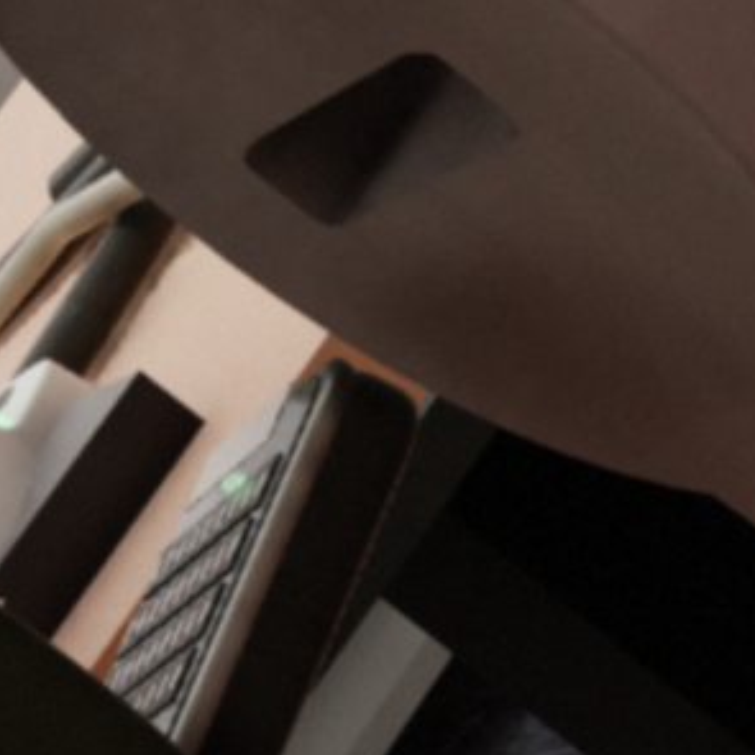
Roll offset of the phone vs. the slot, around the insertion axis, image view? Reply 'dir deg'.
ccw 6

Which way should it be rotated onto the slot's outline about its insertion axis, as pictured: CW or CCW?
CW

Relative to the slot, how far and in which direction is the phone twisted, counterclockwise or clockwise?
It's twisted 6° counterclockwise.

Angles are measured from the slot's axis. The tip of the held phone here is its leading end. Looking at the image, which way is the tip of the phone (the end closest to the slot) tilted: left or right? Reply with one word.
left

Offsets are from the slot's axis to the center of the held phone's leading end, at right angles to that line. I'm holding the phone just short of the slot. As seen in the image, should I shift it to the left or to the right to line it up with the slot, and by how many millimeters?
To the left, 11.4 mm

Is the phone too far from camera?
Yes

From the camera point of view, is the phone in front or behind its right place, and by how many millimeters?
Behind, 28.9 mm

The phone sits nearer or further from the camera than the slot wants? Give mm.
Further, 28.9 mm.
